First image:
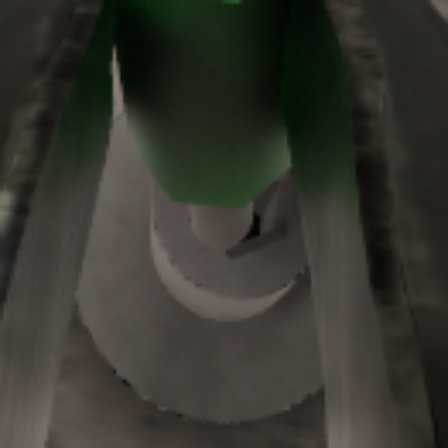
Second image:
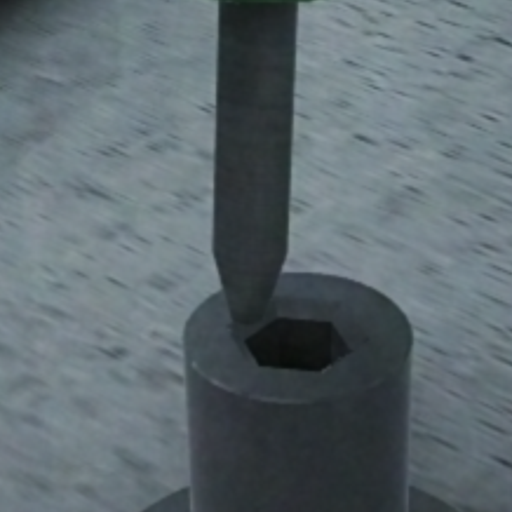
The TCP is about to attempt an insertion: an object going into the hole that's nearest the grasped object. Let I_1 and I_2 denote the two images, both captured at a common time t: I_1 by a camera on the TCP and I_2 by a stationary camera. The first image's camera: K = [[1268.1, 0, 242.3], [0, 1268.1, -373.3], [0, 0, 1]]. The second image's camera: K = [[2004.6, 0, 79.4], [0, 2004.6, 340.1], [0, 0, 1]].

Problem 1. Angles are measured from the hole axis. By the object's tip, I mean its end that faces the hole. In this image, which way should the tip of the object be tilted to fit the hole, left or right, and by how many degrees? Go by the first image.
Left, 4 degrees

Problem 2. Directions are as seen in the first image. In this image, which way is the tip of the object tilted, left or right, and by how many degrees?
Right, 4 degrees

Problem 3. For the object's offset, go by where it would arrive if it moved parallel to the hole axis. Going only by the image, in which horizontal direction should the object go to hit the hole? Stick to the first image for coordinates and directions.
Rightward

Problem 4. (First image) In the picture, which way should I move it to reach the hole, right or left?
right

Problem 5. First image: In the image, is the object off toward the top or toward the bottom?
Bottom

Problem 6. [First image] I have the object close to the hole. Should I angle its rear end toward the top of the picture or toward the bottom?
Bottom

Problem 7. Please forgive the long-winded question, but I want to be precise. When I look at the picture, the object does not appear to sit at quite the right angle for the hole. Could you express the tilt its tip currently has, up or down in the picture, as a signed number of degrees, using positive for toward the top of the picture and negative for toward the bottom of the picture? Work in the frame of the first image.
-12°
